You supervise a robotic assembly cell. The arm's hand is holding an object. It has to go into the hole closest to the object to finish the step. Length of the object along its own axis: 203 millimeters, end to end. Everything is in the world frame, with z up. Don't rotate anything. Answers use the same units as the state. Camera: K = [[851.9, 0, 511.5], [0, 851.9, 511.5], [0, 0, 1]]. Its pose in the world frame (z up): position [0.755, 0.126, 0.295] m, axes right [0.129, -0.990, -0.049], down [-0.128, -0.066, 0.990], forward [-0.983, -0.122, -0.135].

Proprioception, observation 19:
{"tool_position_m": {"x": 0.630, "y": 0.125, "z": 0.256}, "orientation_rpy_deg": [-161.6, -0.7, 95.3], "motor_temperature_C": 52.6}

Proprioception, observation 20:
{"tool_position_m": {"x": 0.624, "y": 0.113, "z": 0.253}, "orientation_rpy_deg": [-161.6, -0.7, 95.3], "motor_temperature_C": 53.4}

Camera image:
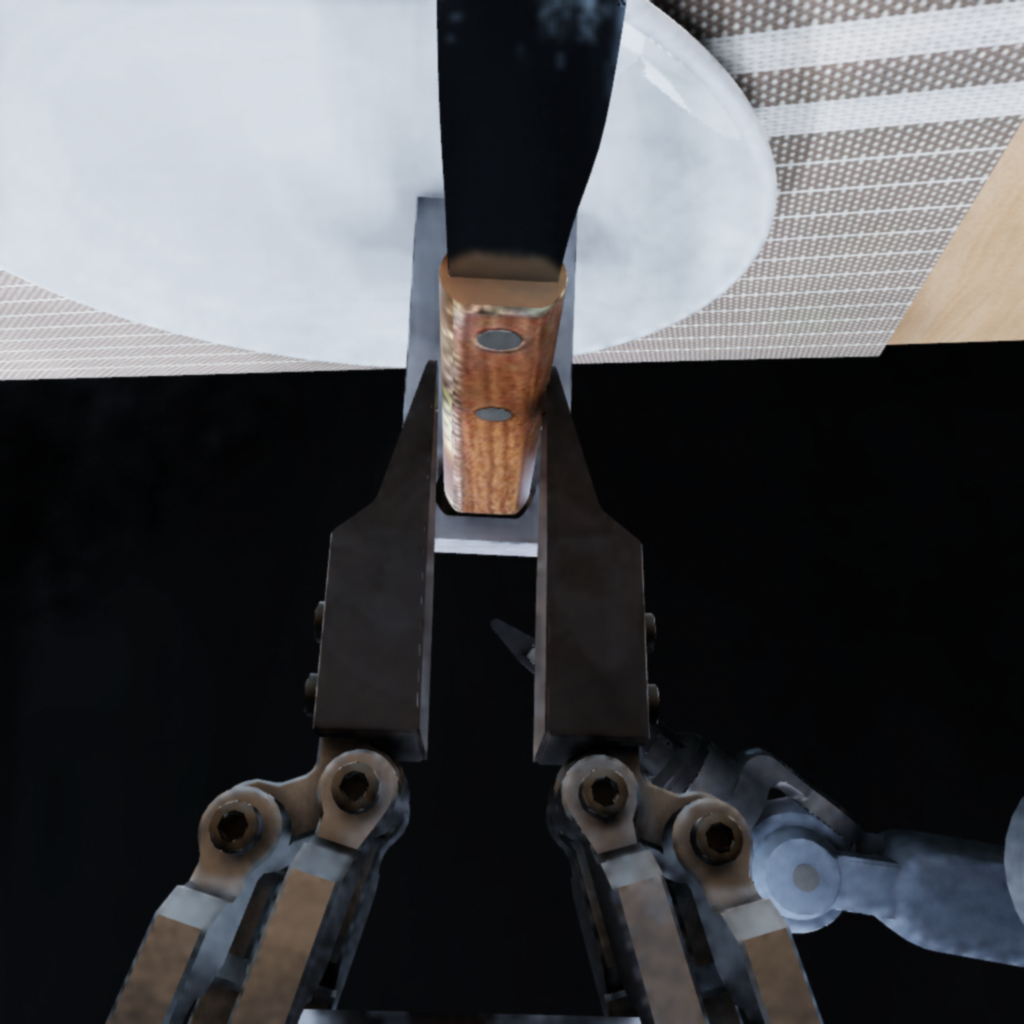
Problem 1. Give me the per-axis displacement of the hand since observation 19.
{"x": -0.006, "y": -0.012, "z": -0.003}
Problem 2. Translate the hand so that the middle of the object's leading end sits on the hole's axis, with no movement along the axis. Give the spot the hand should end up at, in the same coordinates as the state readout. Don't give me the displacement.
{"x": 0.624, "y": 0.114, "z": 0.250}
